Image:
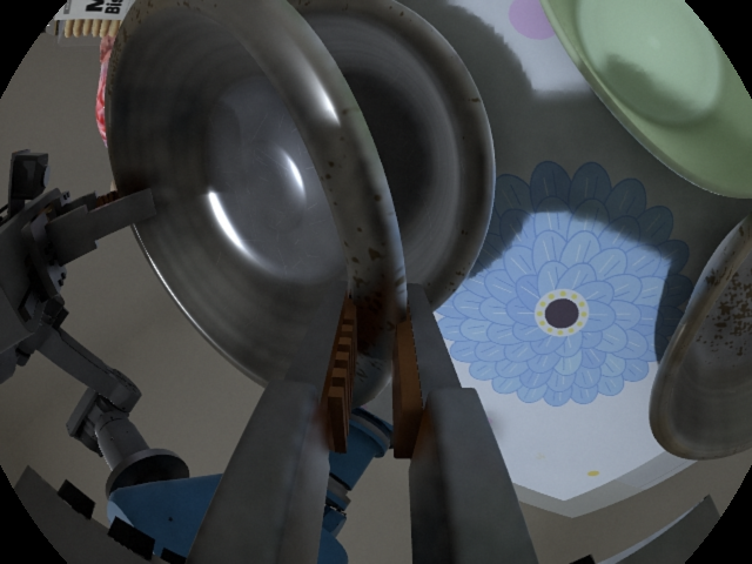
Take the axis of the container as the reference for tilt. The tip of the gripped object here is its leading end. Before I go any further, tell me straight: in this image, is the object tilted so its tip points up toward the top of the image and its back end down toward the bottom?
Yes
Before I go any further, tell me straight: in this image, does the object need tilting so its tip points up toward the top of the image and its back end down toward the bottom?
No
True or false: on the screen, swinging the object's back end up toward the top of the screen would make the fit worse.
False
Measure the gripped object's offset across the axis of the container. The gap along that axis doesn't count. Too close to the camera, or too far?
Too far.
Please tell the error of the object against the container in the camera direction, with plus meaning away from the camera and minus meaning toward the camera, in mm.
+8.0 mm
